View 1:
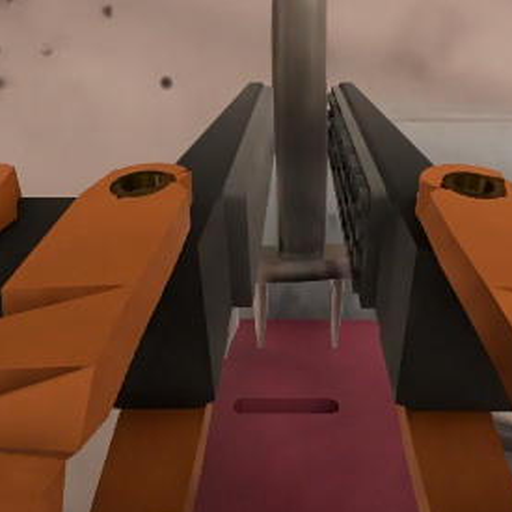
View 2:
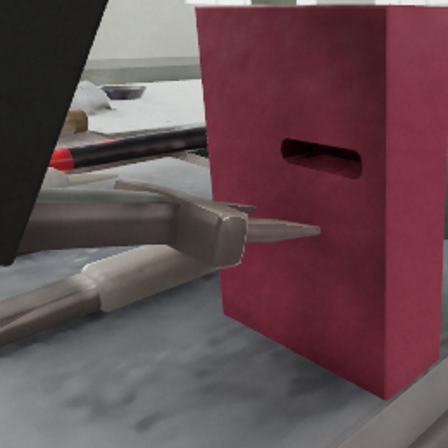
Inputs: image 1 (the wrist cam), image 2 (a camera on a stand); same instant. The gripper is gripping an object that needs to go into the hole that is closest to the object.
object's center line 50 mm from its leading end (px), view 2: (80, 221)
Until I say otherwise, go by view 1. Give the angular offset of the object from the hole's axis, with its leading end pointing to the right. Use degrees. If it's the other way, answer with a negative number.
1
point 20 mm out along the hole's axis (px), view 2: (256, 171)
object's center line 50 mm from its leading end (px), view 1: (296, 202)
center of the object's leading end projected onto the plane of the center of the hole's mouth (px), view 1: (297, 377)
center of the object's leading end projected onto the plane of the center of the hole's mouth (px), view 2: (313, 210)
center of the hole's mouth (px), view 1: (286, 406)
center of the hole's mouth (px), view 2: (319, 157)
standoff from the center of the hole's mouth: 9.6 mm
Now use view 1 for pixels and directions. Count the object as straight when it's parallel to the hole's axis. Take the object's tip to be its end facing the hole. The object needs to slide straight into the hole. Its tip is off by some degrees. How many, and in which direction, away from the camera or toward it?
15 degrees, away from the camera.
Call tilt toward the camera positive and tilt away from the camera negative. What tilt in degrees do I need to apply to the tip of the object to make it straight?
+15°
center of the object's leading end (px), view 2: (285, 219)
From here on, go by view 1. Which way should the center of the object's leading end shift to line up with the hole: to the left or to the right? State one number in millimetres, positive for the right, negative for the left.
-3.3
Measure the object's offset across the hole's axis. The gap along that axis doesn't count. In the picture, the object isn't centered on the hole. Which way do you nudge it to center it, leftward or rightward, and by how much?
Leftward, 3.3 mm
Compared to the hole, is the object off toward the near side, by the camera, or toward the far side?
Toward the far side, 15.4 mm.
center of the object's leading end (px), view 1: (297, 346)
